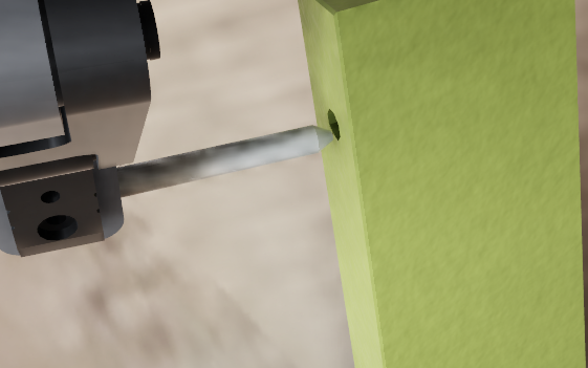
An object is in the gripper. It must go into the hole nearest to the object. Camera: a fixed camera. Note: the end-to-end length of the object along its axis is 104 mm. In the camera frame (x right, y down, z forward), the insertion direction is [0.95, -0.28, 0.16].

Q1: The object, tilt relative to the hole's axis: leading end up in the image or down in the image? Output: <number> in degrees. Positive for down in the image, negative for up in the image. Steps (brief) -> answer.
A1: Leading end at [331, 135]
30 mm back along its center line: [170, 171]
If it were straight, that would be at [174, 181]
The difference has a component of 11.3 px up in the image
At about 5.61 px/mm, that's 11.3 / 5.61 = 2.0 mm
Its tail end leans asin(2.0 / 30) = 4° that way, so its leading end points down in the image
Final answer: 4
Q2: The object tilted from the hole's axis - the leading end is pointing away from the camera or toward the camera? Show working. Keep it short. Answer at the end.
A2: Leading end at [331, 135]
30 mm back along its center line: [170, 171]
If it were straight, that would be at [174, 181]
The difference has a component of 1.0 px away from the camera
At about 0.59 px/mm, that's 1.0 / 0.59 = 1.7 mm
Its tail end leans asin(1.7 / 30) = 3° that way, so its leading end points toward the camera
Final answer: toward
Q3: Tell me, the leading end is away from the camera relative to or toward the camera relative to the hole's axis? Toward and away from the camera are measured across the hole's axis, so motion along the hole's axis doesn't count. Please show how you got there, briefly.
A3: Leading end at [331, 135], hole at [333, 124]
Gap along the axis ≈ 1.3 mm
Pushed straight in, it lands at [338, 133]
Its miss has a component of 1.9 px toward the camera
Scale that way ≈ 1.45 px/mm
Offset = 1.9 / 1.45 = 1.3 mm
Final answer: toward
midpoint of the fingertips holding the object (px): [51, 180]
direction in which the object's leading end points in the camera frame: [0.97, -0.21, 0.10]
